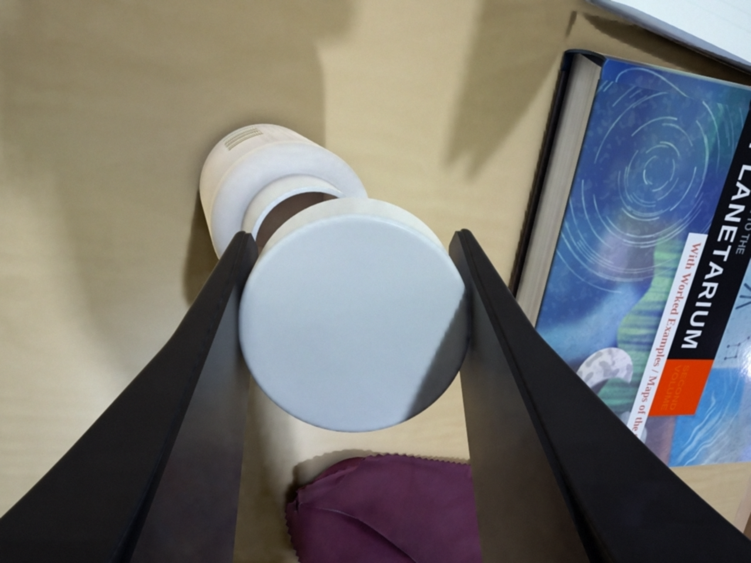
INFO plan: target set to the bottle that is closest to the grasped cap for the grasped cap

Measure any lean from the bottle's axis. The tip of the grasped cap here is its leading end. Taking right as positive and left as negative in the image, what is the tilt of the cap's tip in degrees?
15.6°
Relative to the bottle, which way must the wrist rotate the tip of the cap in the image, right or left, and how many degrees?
Left, 15.6 degrees
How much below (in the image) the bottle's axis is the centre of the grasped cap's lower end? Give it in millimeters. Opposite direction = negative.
0
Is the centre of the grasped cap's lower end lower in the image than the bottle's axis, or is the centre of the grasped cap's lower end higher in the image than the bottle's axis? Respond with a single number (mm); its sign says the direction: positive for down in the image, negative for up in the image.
0
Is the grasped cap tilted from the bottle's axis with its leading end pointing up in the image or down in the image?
down
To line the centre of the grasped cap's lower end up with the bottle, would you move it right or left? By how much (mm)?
0 mm
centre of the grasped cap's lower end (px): (354, 299)
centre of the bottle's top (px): (312, 248)
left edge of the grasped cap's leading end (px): (251, 302)
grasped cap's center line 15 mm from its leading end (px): (355, 323)
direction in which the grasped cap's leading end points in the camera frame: [-0.04, -0.29, 0.96]
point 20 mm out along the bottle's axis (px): (330, 270)
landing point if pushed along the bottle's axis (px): (313, 248)
